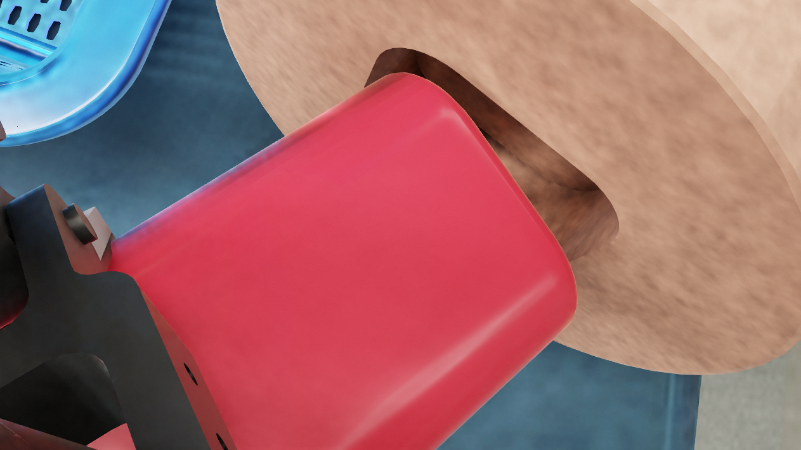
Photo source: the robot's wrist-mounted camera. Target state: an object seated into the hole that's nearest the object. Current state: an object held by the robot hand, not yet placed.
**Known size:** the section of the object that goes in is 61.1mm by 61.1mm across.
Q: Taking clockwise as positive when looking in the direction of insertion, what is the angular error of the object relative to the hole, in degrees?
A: 6°
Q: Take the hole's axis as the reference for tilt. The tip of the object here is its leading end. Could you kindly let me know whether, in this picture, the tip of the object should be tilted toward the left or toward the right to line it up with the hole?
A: The tip should be tilted toward the left.
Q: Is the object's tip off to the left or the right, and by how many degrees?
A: The right, 14°
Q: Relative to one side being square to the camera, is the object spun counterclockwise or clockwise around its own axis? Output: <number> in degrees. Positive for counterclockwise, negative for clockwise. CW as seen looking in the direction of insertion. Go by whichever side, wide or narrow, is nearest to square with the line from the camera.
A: -4
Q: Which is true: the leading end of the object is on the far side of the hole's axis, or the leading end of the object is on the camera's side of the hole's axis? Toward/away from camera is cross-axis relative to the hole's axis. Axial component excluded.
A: camera's side
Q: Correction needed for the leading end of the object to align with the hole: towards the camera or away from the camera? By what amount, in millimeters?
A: 4 mm away
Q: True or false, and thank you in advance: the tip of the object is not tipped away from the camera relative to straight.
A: False
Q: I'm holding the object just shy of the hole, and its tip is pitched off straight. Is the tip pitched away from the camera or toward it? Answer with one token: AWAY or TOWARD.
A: AWAY
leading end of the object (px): (451, 213)
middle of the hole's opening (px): (469, 175)
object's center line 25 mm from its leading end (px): (366, 277)
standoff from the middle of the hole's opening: 12 mm
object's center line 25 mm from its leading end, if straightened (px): (385, 302)
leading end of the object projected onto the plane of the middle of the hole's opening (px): (480, 174)
